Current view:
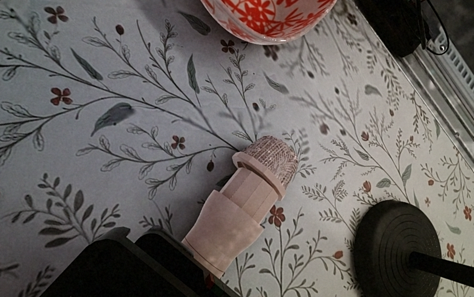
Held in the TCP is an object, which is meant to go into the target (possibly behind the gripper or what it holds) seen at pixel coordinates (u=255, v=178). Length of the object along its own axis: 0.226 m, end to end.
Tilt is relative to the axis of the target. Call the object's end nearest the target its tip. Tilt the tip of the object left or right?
Right

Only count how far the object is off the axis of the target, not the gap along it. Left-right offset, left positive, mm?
-3.4 mm

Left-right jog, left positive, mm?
3.4 mm
